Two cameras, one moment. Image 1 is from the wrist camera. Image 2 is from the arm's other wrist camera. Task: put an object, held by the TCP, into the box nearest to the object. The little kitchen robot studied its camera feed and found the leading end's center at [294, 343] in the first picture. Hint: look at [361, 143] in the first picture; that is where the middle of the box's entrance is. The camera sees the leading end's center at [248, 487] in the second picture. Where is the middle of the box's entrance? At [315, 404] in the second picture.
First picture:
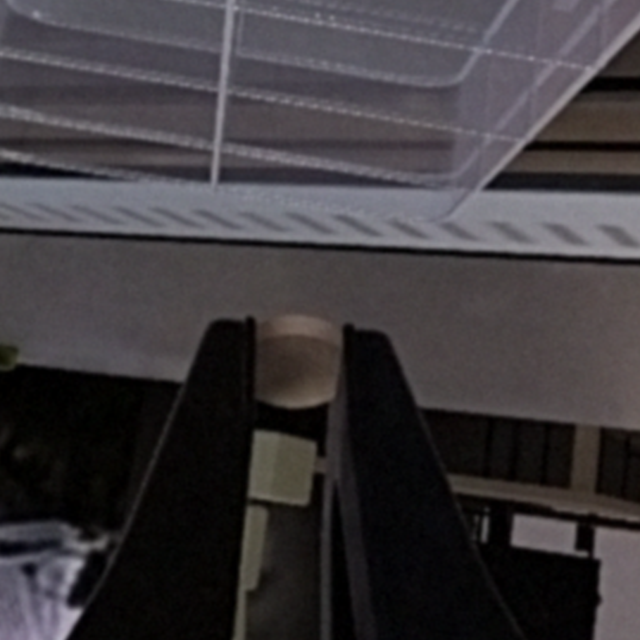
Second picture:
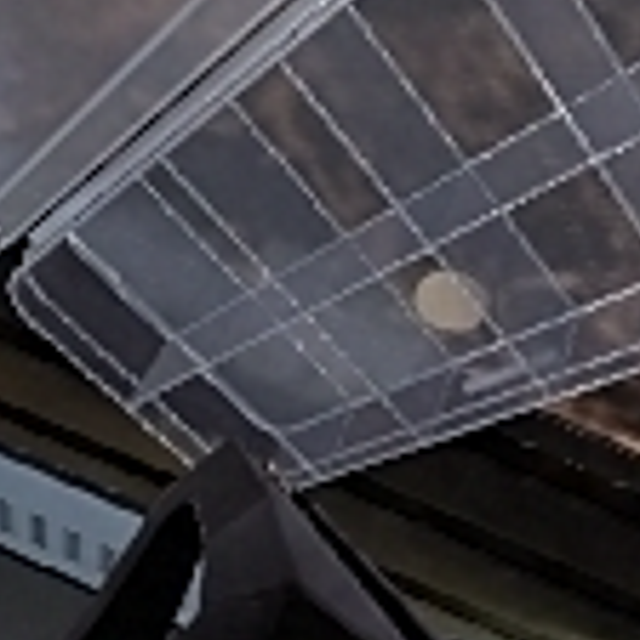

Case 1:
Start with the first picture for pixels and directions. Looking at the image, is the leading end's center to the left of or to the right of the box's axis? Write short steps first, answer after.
Leading end at [294, 343], box at [361, 143]
Gap along the axis ≈ 22.1 mm
Pushed straight in, it lands at [324, 138]
Its miss has a component of 37.5 px to the left
Scale that way ≈ 9.29 px/mm
Offset = 37.5 / 9.29 = 4.0 mm
Final answer: left

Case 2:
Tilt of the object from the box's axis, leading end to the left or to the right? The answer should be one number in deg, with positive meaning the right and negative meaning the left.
-7

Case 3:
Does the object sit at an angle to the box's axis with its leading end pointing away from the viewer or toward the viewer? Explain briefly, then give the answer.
If it were straight, the object would be seen about 84° from end-on
It's seen about 51° from end-on
Its back end leans 84 - 51 = 33° toward the viewer, so its leading end points away from the viewer
Final answer: away

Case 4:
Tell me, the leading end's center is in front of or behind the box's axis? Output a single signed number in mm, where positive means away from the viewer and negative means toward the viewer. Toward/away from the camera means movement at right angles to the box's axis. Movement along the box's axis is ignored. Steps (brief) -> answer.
The first picture: leading end at [294, 343], box at [361, 143]
The second picture: leading end at [248, 487], box at [315, 404]
Let g be the gap along the axis, d the offset away from the first picture's camera, and s the offset to the right in the first picture
s ≈ -4.0 mm
In the first picture it looks 21.4 mm out along the axis: 0.97 g + 0.25 d = 21.4
In the second picture it looks -3.7 mm across the axis (right is positive): -0.42 d + 0.91 s = -3.7
Solving: g = 22.0 mm, d = 0.1 mm
Final answer: 0.1
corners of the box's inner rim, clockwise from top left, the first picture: [226, 91], [523, 139], [476, 188], [220, 147]
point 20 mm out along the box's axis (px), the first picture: [335, 328]
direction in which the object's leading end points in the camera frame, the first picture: [0.00, -0.69, 0.72]
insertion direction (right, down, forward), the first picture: [0.14, -0.96, 0.24]
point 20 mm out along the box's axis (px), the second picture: [272, 493]
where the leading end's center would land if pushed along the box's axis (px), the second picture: [297, 389]

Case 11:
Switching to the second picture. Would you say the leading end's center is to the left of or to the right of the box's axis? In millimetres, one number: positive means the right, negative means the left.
-3.7

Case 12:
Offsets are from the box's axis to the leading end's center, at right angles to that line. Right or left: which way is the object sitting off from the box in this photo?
left

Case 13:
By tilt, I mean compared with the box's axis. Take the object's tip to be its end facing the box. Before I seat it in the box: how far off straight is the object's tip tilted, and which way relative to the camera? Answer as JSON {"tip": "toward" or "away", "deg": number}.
{"tip": "away", "deg": 28}

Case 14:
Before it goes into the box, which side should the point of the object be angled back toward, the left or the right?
It should be angled back toward the right.

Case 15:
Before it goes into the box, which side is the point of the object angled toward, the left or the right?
It's angled toward the left.
